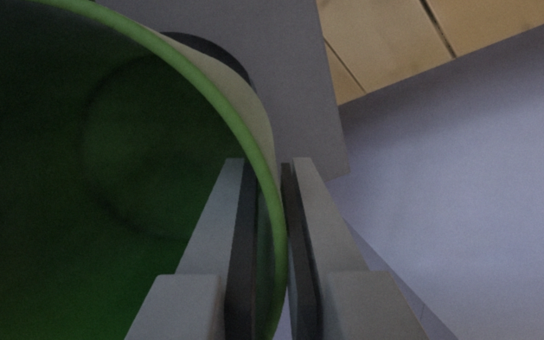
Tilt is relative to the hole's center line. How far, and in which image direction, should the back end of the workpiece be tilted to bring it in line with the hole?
12.8° to the right

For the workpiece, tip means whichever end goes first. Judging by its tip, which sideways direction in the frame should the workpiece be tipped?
Left

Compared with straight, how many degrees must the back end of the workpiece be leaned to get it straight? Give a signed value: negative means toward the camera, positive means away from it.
+12.4°

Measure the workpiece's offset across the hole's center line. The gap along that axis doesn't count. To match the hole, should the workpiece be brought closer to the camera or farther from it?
Closer
